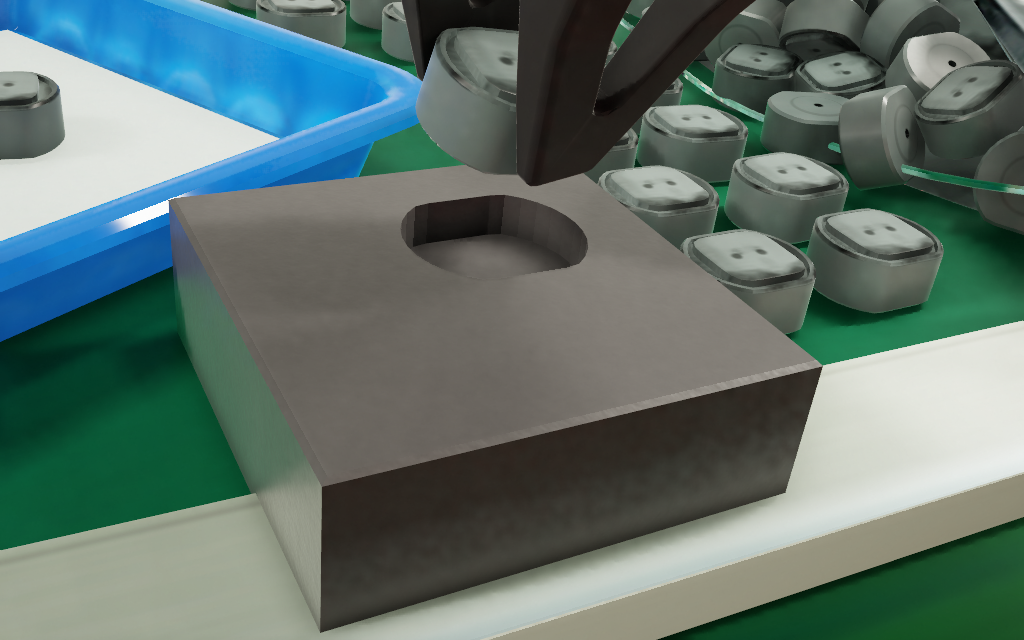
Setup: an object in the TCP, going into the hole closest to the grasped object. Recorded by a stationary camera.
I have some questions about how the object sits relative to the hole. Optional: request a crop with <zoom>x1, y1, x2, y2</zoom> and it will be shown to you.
<zoom>330, 10, 690, 370</zoom>
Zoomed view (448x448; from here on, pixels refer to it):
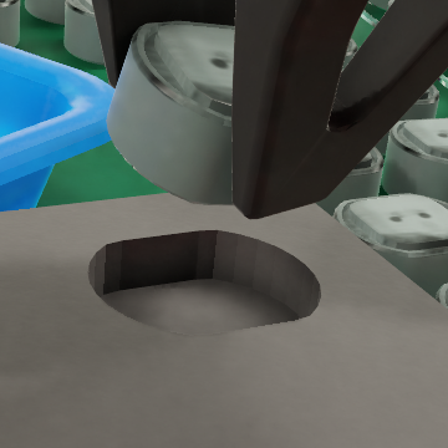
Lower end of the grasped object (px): x=205, y=155
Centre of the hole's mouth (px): x=204, y=278
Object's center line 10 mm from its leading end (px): x=231, y=91
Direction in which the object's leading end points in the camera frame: [-0.33, 0.72, 0.61]
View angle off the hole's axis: 63°
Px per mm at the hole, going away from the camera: 3.2
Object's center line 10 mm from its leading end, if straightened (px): x=213, y=82
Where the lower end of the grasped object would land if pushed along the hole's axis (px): x=193, y=281

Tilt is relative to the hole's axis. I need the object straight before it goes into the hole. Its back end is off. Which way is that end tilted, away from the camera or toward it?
Toward the camera.

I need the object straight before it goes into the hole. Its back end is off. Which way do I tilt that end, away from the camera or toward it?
Away from the camera.

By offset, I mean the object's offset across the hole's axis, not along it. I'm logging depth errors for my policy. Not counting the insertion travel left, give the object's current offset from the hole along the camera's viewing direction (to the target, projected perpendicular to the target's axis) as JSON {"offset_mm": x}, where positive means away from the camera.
{"offset_mm": -1.3}

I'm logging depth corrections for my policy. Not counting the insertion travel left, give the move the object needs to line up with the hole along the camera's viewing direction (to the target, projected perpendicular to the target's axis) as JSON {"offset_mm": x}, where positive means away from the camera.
{"offset_mm": 1.3}
